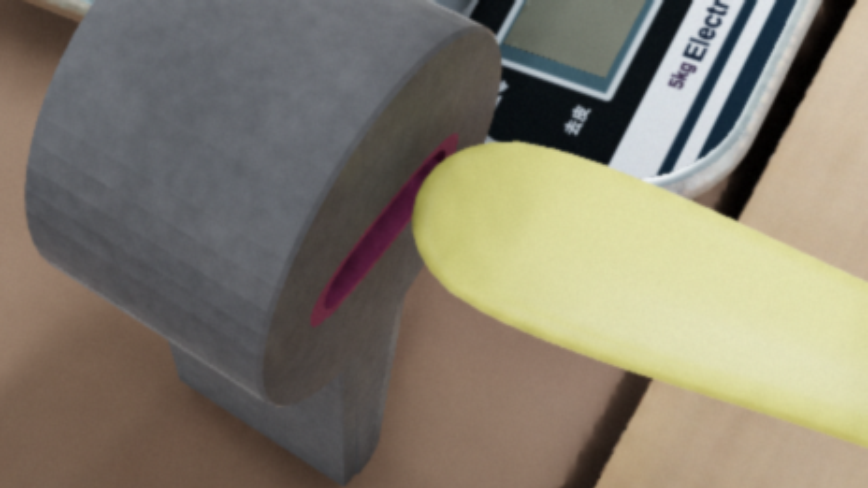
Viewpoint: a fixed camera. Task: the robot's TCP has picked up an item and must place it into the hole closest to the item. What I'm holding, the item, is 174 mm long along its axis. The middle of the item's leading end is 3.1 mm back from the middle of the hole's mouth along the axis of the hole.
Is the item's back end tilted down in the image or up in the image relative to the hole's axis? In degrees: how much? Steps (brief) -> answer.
Leading end at [420, 189]
50 mm back along its center line: [855, 363]
If it were straight, that would be at [839, 416]
The difference has a component of 57.4 px up in the image
At about 9.96 px/mm, that's 57.4 / 9.96 = 5.8 mm
Its back end leans asin(5.8 / 50) = 7° that way, so its leading end points down in the image
Answer: up, 7°

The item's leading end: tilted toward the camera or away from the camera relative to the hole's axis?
toward

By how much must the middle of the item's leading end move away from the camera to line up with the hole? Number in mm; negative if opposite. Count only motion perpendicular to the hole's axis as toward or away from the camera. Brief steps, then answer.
Leading end at [420, 189], hole at [386, 228]
Gap along the axis ≈ 3.1 mm
Pushed straight in, it lands at [397, 177]
Its miss has a component of 16.2 px toward the camera
Scale that way ≈ 2.42 px/mm
Offset = 16.2 / 2.42 = 6.7 mm
Answer: 6.7

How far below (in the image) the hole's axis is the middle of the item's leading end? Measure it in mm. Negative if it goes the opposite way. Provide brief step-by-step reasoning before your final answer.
Leading end at [420, 189], hole at [386, 228]
Gap along the axis ≈ 3.1 mm
Pushed straight in, it lands at [397, 177]
Its miss has a component of 50.7 px up in the image
Scale that way ≈ 8.63 px/mm
Offset = 50.7 / 8.63 = 5.9 mm
Answer: -5.9
